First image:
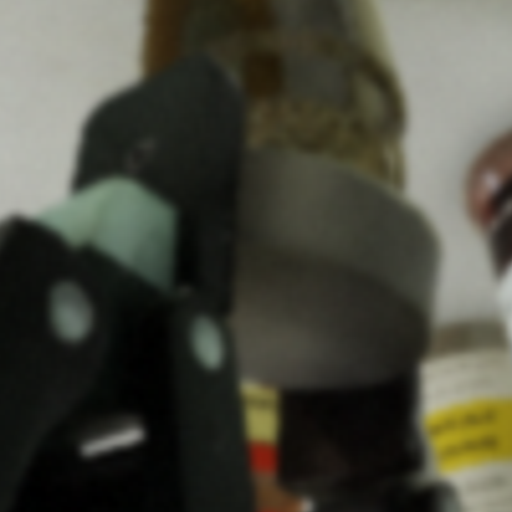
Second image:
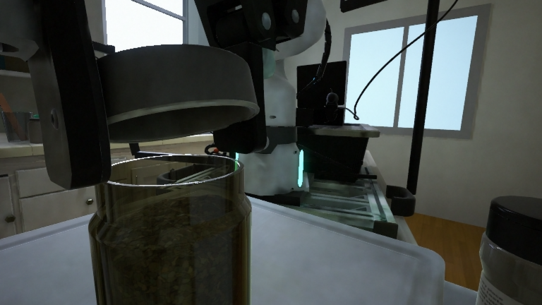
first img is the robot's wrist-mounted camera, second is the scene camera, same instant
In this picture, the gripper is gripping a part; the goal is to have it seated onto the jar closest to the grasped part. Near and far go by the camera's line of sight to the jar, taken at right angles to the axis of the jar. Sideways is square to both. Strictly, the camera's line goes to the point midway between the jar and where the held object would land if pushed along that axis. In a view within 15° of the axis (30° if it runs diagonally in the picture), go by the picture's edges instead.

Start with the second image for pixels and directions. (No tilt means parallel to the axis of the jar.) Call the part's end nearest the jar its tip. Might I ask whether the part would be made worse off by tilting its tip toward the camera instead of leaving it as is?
Yes
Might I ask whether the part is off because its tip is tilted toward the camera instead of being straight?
Yes
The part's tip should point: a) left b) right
a
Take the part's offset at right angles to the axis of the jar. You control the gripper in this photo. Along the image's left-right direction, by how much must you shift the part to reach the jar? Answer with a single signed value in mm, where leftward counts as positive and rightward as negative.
+2.2 mm
